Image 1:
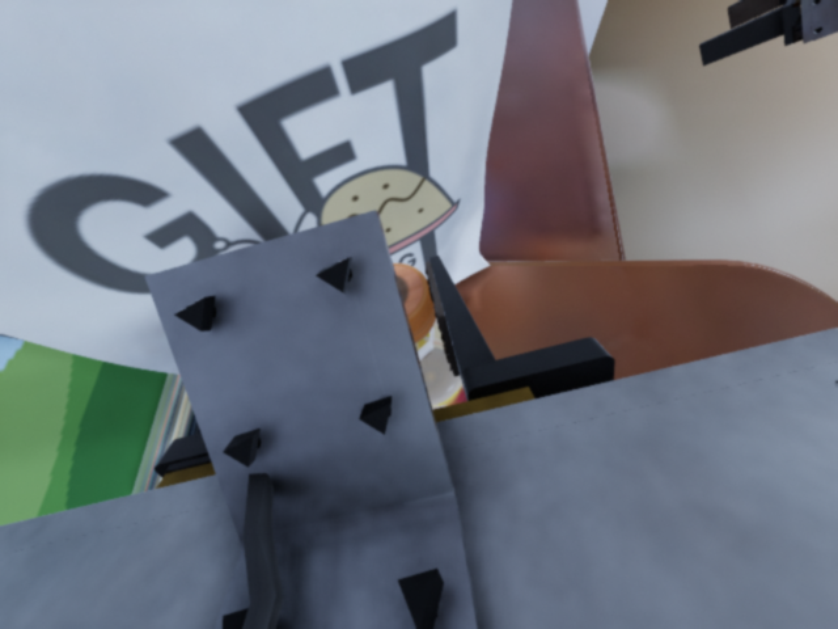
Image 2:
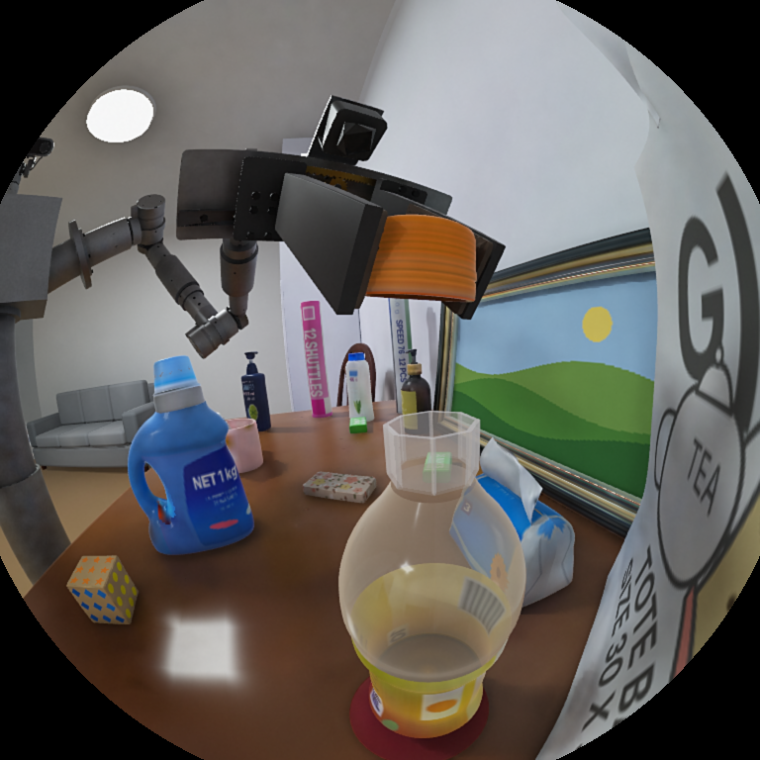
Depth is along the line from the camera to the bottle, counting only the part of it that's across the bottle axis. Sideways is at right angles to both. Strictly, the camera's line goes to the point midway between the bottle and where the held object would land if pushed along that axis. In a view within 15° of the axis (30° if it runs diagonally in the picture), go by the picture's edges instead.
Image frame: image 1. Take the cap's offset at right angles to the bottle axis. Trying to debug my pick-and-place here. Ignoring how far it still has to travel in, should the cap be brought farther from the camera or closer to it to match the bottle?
Farther
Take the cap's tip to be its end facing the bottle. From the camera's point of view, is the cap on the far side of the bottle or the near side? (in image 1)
The near side
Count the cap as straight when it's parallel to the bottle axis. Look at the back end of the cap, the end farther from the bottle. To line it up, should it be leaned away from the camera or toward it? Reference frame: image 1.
Toward it
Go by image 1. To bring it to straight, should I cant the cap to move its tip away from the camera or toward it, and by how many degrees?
Tip away from the camera, 10°
